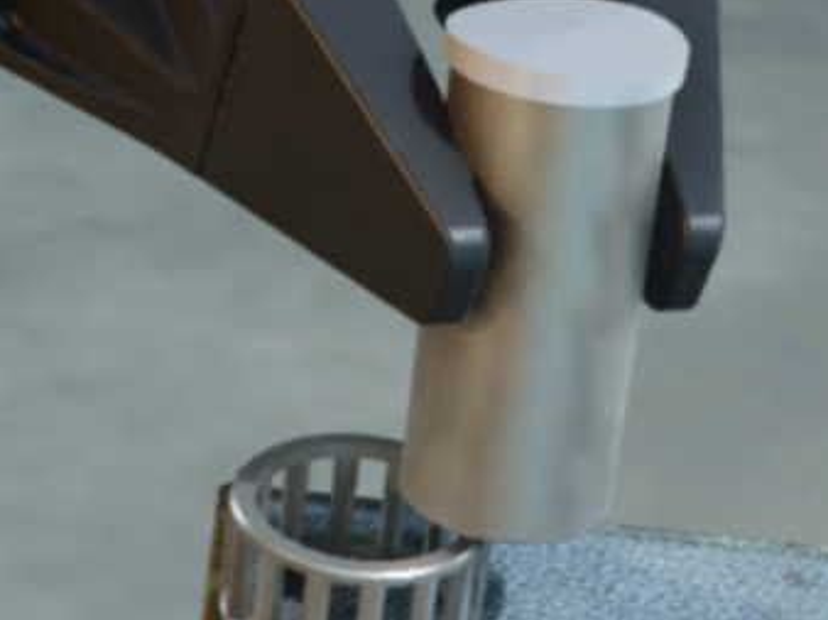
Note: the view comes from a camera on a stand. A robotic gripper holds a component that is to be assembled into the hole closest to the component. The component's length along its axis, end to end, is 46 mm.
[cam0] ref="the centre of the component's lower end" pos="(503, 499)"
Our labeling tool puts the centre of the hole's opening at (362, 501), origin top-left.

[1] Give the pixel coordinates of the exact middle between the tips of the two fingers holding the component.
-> (586, 291)
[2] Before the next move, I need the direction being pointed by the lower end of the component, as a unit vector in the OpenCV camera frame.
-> [-0.09, 0.87, 0.48]
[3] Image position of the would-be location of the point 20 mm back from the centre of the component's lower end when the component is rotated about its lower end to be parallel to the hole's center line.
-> (529, 313)
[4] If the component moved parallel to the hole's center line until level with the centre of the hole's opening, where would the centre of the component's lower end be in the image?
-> (502, 509)
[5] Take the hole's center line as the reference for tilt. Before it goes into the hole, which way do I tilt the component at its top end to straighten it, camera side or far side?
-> Camera side
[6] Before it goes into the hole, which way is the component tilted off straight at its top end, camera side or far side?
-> Far side
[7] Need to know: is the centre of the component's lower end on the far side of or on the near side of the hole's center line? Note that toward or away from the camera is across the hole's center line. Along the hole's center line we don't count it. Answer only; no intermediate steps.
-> far side
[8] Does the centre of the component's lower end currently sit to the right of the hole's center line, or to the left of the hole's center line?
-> right
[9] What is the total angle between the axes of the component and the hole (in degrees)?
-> 6.1
